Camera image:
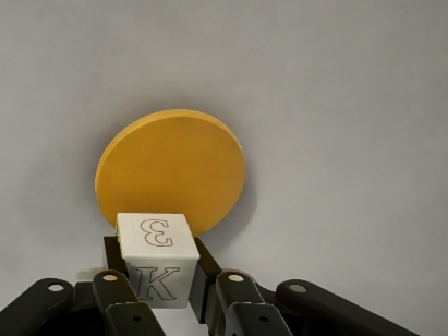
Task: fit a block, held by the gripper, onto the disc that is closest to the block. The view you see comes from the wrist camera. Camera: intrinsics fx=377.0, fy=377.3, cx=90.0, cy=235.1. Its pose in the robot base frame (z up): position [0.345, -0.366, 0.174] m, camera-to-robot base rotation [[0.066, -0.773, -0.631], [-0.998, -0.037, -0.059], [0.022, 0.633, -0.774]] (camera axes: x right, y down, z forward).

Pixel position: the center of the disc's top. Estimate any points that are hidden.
[170, 188]
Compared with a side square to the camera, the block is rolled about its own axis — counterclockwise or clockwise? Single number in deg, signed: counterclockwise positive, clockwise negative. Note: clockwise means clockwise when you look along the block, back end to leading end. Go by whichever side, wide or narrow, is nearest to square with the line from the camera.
-17
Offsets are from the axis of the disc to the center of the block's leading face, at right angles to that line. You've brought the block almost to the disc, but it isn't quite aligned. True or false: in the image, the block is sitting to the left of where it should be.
True
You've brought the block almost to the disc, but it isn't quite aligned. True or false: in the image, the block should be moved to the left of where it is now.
False
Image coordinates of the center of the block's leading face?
[146, 238]
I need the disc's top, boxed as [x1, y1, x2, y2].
[96, 115, 246, 245]
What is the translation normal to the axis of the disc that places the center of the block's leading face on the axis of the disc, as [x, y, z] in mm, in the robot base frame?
[17.1, -11.2, 0.0]
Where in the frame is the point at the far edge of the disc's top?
[183, 242]
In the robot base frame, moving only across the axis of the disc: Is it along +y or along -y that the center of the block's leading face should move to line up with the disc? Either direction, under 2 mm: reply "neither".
-y
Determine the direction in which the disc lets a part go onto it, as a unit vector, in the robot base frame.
[0.00, 0.00, -1.00]
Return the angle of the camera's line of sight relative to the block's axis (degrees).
39°
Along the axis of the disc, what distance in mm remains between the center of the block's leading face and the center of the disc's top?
18 mm
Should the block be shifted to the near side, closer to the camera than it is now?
Yes
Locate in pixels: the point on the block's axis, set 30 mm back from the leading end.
[156, 284]
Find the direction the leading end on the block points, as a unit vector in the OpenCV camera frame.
[-0.02, -0.60, 0.80]
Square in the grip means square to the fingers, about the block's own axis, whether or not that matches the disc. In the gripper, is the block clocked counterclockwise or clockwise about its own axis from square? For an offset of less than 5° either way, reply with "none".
none
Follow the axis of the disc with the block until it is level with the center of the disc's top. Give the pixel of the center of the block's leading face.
[141, 215]
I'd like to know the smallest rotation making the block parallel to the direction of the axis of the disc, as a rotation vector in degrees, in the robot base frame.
[1, -2, 0]
